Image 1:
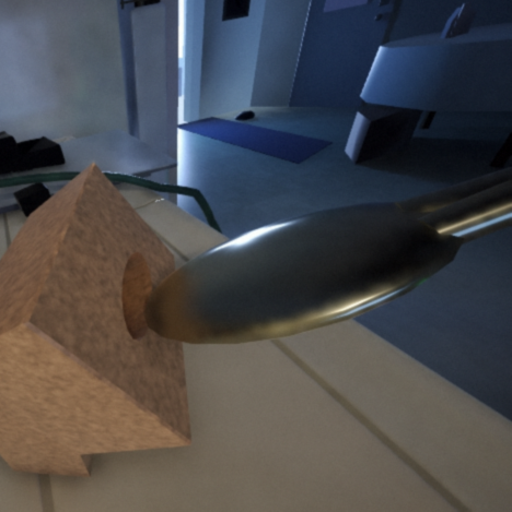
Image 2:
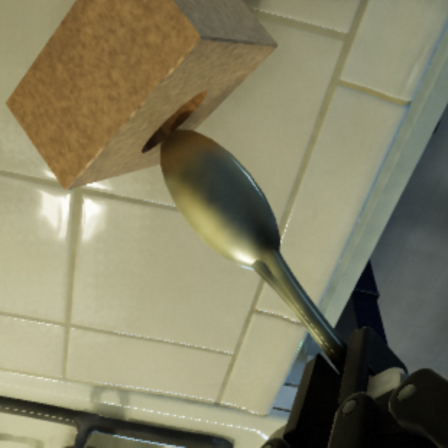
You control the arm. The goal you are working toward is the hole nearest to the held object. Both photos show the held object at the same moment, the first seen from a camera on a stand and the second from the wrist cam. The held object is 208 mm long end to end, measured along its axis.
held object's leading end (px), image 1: (143, 313)
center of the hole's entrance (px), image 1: (138, 289)
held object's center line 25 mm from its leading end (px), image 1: (237, 282)
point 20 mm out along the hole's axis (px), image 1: (203, 260)
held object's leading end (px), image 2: (166, 134)
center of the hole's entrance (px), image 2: (173, 122)
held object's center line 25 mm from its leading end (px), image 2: (209, 189)
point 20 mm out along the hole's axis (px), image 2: (207, 168)
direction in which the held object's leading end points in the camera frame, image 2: [-0.62, -0.78, 0.10]
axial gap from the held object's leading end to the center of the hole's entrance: 0.1 mm
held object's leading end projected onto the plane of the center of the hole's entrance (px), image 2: (166, 134)
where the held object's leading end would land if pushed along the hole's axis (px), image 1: (143, 313)

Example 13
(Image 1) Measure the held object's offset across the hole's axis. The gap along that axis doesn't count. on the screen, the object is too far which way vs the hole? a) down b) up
a

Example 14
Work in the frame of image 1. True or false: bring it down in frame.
False

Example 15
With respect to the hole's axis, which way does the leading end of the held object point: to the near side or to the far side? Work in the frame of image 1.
near side

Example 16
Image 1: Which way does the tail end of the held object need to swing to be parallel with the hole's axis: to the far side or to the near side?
near side

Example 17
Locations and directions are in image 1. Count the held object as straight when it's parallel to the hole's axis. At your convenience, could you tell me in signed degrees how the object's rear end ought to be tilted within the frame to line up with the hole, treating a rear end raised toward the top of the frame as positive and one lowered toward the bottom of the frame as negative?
+2.4°

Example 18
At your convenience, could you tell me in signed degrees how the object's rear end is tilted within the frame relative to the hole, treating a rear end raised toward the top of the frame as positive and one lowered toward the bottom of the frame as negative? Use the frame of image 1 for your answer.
-2.4°

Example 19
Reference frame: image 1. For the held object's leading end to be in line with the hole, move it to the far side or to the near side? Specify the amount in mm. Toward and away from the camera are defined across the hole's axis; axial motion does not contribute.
3.3 mm to the far side

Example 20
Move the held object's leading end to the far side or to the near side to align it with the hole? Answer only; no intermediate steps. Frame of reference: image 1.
far side

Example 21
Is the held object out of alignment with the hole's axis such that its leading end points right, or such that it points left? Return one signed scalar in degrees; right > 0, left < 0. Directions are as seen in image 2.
-1.6

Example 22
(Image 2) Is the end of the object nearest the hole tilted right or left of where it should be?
left

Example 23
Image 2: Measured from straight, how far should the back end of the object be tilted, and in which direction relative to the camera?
2.8°, toward the camera
